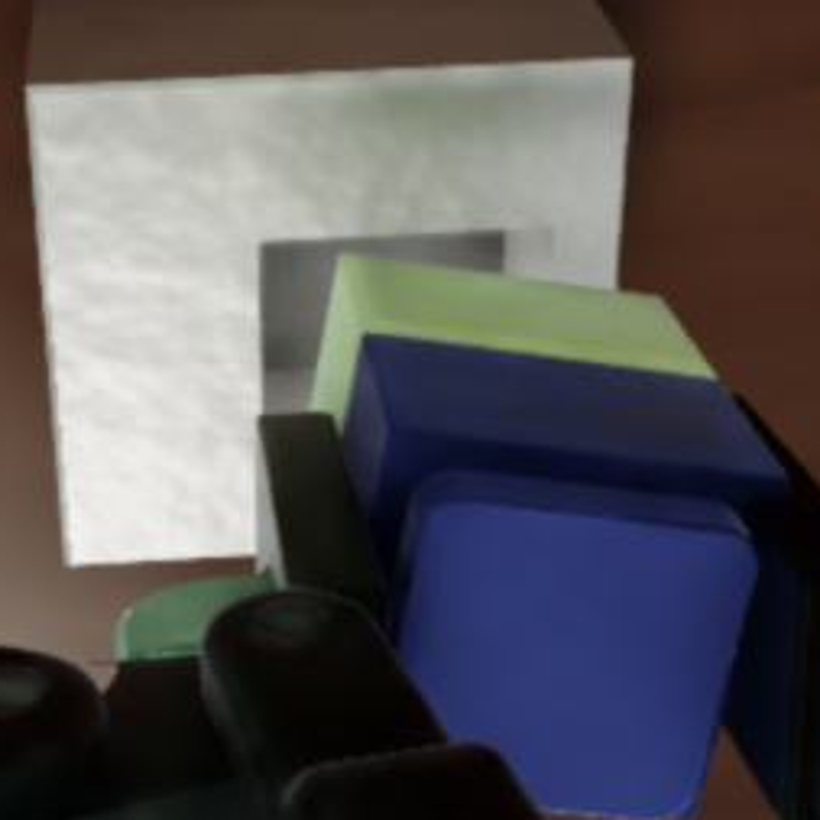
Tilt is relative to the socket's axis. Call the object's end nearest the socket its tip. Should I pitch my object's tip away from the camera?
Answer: No.

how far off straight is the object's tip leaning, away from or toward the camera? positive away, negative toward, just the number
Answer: +7°

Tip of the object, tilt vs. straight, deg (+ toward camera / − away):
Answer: -7°

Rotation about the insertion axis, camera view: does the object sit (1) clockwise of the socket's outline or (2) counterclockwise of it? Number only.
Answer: 1

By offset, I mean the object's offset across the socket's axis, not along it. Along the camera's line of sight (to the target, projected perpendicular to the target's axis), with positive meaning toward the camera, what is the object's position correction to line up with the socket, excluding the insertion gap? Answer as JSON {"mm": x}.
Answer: {"mm": -8.2}

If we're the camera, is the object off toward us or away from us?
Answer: toward us

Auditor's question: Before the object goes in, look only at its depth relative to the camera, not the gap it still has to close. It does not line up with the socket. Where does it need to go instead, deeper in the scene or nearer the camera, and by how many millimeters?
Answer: Deeper in the scene, 8.2 mm

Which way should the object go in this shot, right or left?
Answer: It should go left.

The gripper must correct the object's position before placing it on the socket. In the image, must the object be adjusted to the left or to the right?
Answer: To the left

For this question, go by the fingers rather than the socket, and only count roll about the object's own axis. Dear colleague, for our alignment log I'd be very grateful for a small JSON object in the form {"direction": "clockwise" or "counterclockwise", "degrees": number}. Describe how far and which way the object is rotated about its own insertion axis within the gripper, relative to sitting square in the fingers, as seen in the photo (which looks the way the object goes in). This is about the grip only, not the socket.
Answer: {"direction": "clockwise", "degrees": 10}
